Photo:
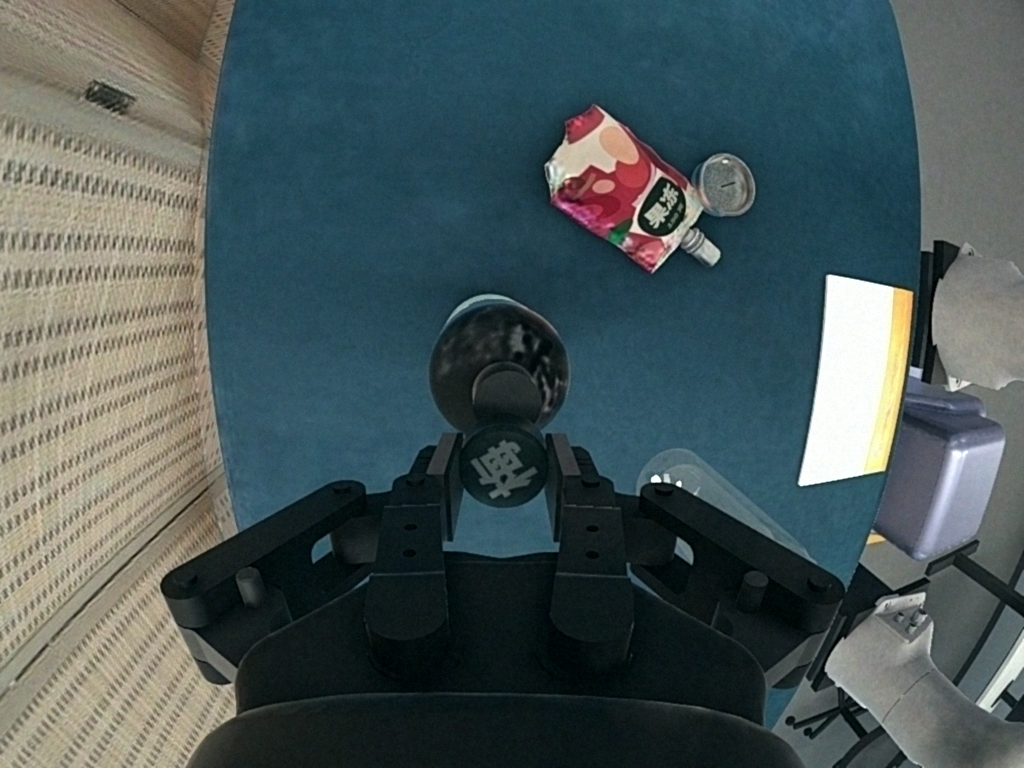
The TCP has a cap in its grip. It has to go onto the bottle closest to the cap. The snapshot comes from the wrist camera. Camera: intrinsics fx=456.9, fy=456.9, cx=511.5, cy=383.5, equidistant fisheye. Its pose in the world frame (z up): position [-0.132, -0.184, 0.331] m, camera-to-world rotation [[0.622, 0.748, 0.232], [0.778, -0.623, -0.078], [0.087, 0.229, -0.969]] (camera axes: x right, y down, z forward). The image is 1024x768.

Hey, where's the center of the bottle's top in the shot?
(507, 404)
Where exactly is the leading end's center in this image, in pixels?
(504, 452)
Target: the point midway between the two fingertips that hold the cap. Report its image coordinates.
(504, 466)
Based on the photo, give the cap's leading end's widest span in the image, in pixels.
84 px
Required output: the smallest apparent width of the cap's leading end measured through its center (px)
77 px
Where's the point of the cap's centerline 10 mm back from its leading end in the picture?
(503, 464)
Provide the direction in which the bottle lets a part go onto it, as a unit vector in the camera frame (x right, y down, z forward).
[-0.09, -0.23, 0.97]
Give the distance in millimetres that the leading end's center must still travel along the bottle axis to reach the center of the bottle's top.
3.3 mm
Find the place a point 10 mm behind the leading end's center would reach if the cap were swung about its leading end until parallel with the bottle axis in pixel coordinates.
(506, 463)
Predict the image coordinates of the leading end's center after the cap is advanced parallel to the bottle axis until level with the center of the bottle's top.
(503, 449)
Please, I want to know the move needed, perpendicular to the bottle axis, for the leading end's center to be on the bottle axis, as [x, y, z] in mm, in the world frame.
[-12.0, 11.4, 0.0]
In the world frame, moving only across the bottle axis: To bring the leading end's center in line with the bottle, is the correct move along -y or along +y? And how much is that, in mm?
+y, 11.4 mm
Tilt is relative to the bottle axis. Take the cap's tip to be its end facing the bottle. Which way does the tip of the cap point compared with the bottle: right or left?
Right
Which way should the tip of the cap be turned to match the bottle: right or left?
Left
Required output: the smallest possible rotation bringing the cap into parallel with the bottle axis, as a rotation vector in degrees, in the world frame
[-4, 2, 0]
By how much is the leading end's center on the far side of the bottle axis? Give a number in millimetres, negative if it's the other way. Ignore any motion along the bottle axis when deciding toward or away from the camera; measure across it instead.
15.8
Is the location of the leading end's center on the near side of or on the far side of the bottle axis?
Far side
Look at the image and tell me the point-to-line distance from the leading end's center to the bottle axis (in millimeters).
16.6 mm
